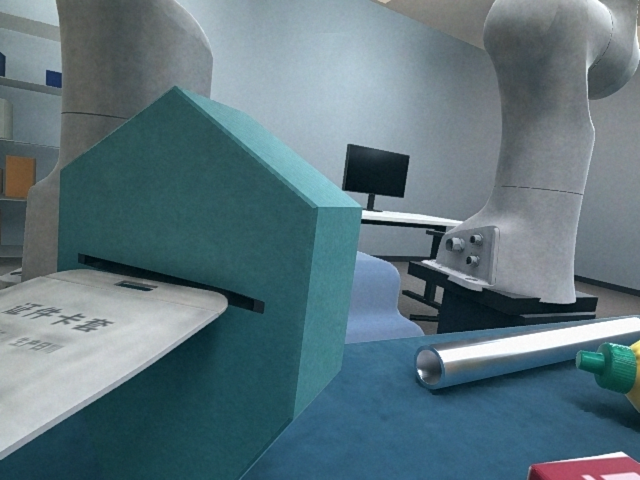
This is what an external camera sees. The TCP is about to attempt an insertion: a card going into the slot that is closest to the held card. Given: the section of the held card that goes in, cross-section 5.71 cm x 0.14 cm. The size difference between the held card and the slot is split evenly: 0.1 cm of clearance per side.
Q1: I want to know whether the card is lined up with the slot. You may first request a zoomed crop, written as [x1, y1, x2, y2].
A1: [0, 100, 380, 480]
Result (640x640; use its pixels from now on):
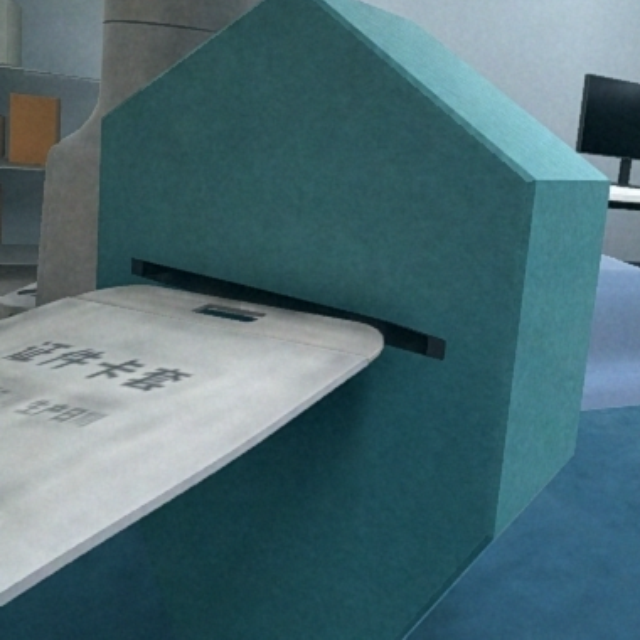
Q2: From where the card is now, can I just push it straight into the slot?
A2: Not yet. Swing the card's rear end 11° toward the top of the picture, pivoting on its leading end. Roll it 4° clockwise, as seen from its rear end. Then push it straight in.
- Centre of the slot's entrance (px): (269, 301)
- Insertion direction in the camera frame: [0.41, -0.07, 0.91]
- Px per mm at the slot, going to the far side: 4.7
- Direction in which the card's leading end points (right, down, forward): [0.39, -0.26, 0.88]
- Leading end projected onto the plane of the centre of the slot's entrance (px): (269, 300)
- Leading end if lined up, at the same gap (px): (249, 305)
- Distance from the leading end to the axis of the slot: 0 mm
